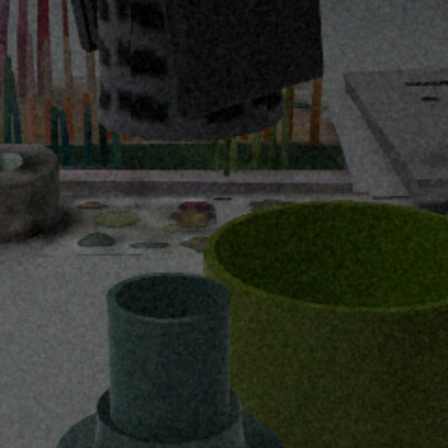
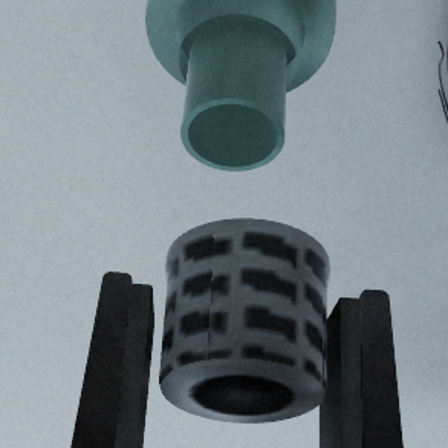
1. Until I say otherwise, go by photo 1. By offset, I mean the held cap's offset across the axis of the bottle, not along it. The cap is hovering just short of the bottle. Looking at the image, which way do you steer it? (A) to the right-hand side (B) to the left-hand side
B
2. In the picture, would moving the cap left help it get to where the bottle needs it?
Yes
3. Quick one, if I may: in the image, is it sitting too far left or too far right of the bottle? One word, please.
right
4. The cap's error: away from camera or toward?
Toward the camera.
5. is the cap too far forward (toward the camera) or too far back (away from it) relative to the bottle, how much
too far forward, 3 mm
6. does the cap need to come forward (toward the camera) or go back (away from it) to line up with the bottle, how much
back, 3 mm
